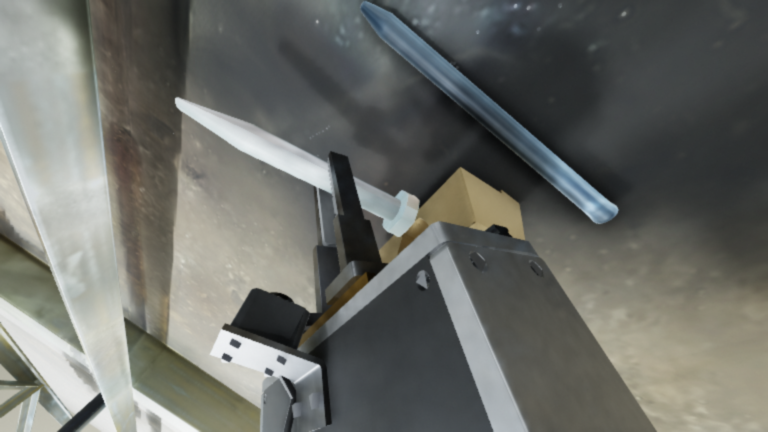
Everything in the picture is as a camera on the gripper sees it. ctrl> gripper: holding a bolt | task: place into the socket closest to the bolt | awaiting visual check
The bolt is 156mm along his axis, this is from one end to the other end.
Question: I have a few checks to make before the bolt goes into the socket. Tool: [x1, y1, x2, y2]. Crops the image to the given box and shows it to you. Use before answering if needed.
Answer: [210, 80, 470, 340]
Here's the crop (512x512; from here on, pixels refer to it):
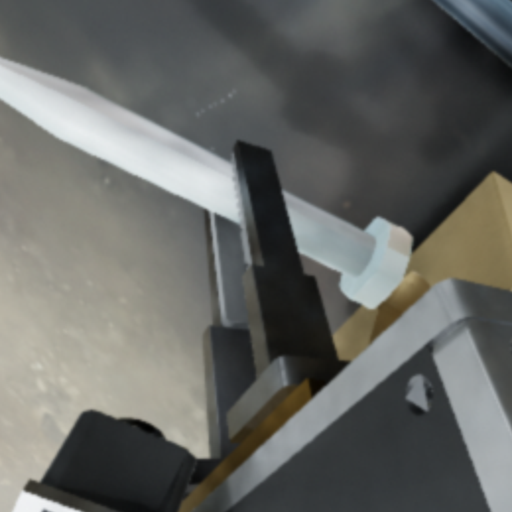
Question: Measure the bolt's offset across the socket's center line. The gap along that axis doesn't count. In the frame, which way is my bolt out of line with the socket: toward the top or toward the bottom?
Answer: top
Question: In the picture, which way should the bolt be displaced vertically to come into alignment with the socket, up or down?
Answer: Down
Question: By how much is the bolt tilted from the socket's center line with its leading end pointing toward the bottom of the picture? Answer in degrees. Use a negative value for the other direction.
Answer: -1
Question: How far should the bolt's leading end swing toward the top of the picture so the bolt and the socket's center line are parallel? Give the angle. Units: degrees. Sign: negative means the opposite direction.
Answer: -1
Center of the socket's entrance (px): (397, 318)
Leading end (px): (389, 269)
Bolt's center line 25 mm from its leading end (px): (333, 242)
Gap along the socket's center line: 1.2 cm
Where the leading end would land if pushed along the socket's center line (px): (415, 283)
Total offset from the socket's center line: 1.5 cm
